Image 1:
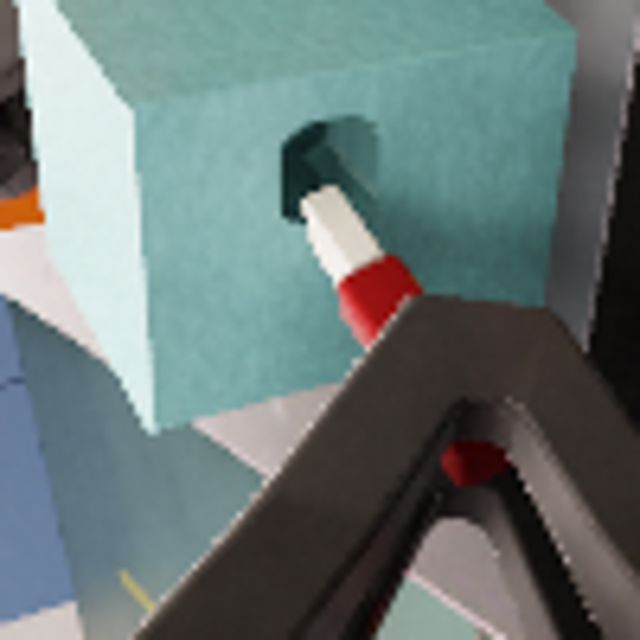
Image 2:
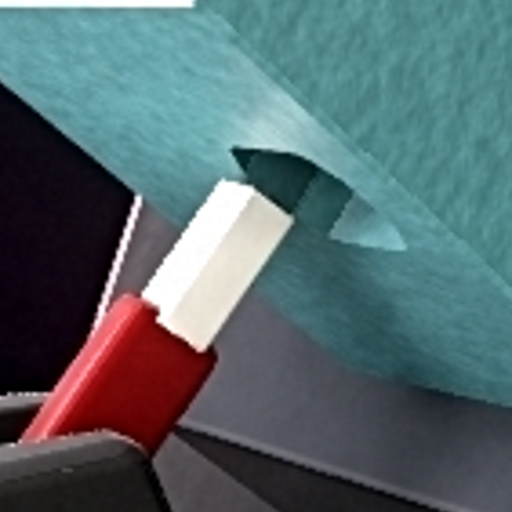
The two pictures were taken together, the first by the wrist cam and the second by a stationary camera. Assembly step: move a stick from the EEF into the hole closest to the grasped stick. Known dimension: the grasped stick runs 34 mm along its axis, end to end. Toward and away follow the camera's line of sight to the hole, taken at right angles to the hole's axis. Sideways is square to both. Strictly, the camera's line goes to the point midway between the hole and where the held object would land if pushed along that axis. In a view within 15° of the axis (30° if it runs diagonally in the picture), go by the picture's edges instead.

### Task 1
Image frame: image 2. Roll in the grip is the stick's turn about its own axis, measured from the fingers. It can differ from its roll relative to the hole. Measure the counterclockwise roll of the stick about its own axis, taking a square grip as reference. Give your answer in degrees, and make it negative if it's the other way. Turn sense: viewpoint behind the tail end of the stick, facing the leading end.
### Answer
13.7
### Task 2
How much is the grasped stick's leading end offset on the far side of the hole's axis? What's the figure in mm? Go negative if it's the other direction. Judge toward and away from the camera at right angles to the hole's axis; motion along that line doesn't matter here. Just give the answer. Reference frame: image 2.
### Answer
3.1
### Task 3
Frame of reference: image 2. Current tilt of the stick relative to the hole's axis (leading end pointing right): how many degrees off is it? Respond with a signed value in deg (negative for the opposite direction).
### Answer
2.8
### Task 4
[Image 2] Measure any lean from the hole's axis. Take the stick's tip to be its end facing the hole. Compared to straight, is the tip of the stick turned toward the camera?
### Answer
Yes
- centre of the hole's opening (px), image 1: (330, 171)
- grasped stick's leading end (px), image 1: (323, 216)
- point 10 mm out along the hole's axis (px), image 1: (374, 224)
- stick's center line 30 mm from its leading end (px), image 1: (470, 431)
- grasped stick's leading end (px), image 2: (258, 198)
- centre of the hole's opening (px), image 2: (317, 199)
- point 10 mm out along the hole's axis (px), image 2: (237, 328)
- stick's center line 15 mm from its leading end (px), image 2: (128, 387)
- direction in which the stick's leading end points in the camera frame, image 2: [0.56, -0.83, 0.02]
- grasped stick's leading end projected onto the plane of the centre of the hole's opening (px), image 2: (268, 183)
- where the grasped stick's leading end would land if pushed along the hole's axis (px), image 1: (318, 210)
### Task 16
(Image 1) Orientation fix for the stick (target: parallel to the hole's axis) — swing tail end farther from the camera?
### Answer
no
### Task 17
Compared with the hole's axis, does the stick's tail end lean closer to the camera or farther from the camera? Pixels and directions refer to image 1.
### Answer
farther
